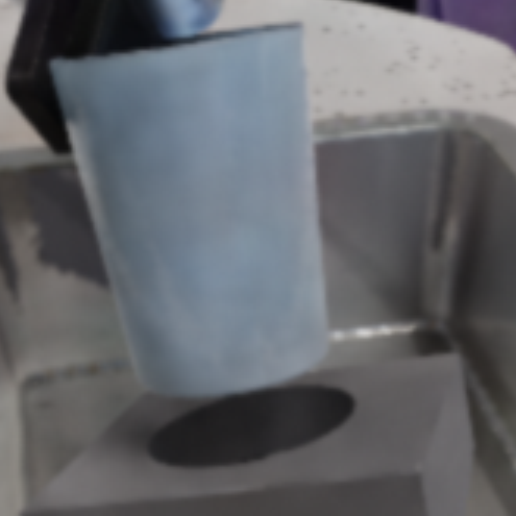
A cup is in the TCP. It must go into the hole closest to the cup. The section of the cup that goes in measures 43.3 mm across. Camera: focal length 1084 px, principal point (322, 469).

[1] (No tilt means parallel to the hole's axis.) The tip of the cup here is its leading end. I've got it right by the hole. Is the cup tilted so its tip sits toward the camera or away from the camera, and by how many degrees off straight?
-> Tip away from the camera, 2.6°
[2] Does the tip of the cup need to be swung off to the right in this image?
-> Yes.
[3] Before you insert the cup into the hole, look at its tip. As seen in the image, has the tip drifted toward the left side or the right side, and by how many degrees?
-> The left side, 3.6 degrees
